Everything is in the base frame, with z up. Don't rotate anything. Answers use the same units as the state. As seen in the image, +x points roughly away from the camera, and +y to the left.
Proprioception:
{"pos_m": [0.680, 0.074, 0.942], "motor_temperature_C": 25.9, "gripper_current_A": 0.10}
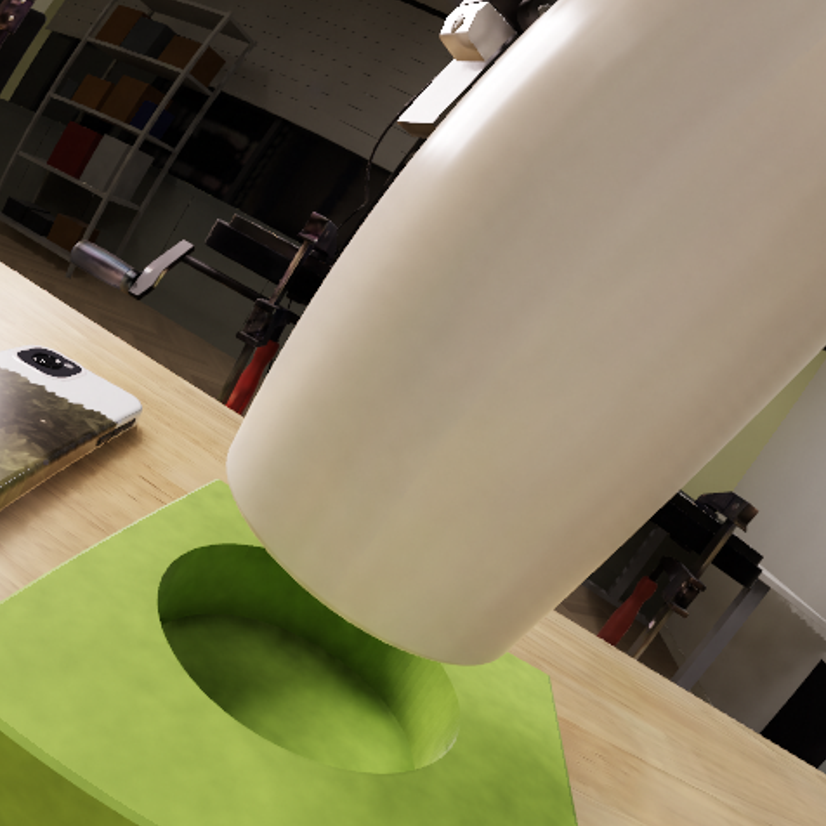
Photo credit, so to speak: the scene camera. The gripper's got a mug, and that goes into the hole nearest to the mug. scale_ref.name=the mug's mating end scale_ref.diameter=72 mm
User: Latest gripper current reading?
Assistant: 0.10 A

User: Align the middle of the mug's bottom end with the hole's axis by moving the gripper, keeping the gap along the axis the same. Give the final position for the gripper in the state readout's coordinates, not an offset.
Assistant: [0.680, 0.074, 0.942]

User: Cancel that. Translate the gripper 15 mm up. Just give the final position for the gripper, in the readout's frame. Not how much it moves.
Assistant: [0.680, 0.074, 0.957]
